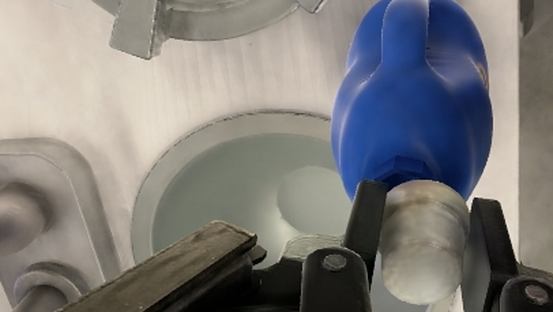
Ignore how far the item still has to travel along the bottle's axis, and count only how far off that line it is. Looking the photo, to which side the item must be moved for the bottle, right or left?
Left
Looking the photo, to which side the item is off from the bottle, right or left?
Right
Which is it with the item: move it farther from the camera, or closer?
Move it closer to the camera, 2.7 mm.
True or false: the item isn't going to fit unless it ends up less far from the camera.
True
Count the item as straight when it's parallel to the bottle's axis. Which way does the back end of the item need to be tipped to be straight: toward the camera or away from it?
The back end needs to be tipped toward the camera.
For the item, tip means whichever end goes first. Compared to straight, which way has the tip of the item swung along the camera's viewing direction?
Toward the camera
